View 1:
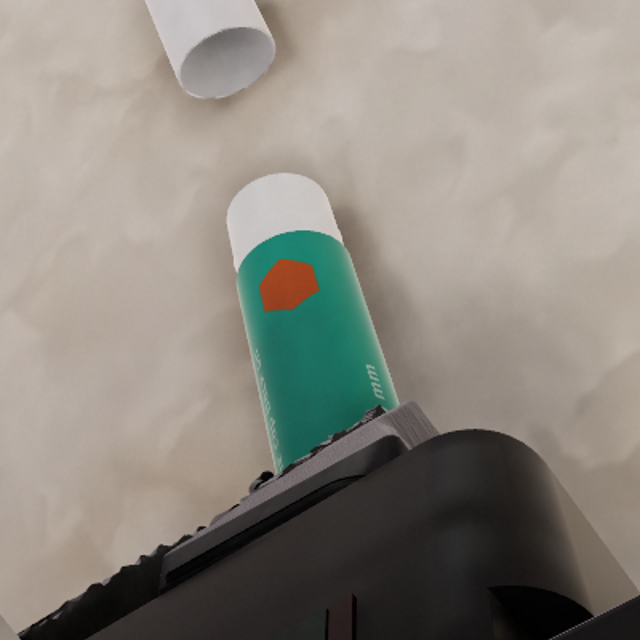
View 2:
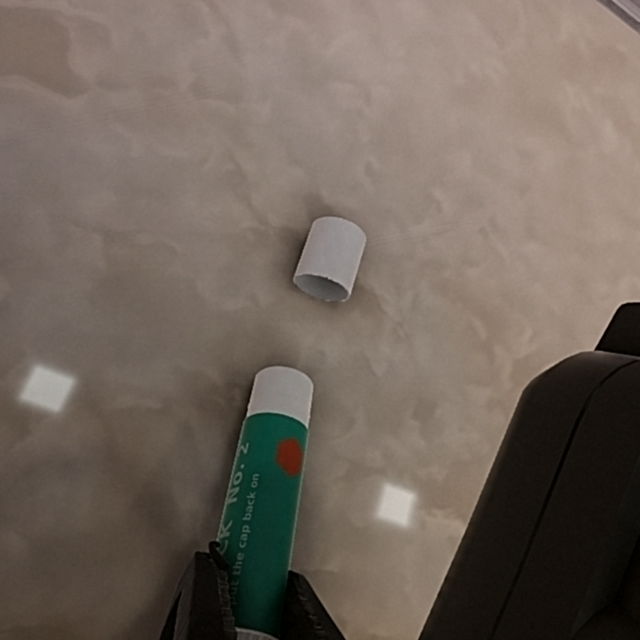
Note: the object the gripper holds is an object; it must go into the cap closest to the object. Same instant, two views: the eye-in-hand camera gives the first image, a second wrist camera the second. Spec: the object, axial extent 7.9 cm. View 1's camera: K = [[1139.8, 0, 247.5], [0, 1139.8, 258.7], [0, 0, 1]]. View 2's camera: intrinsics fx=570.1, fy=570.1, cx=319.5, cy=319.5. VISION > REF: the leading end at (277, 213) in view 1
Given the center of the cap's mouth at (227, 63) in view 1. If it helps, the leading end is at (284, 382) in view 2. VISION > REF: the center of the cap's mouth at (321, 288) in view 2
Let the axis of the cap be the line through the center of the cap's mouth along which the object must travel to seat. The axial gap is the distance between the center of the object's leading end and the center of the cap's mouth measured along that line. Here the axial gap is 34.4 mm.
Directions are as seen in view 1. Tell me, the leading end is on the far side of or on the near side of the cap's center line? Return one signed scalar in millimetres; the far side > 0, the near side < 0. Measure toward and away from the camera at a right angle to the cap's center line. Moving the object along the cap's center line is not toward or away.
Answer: -0.7
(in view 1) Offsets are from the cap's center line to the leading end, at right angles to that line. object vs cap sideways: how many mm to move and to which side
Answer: 2.8 mm, right
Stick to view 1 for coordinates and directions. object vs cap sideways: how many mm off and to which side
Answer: 2.8 mm, left
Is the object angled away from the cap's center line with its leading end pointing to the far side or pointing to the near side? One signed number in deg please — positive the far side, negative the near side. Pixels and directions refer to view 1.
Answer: 20
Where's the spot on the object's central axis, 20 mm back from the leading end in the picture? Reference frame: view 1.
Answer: (299, 292)
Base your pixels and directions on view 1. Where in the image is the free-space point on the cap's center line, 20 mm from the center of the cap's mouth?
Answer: (264, 144)
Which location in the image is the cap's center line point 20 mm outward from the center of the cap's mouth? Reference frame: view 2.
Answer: (303, 343)
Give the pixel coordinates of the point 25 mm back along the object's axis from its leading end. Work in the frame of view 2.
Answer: (270, 458)
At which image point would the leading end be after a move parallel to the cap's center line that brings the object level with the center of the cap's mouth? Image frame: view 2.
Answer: (316, 283)
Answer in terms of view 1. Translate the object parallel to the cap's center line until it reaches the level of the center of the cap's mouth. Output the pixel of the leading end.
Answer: (212, 67)
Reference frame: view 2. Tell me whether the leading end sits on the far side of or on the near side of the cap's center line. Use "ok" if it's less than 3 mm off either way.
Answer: ok
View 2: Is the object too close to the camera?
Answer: Yes.
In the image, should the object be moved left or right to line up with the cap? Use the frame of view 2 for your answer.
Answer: Right
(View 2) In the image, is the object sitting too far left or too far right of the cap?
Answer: Left
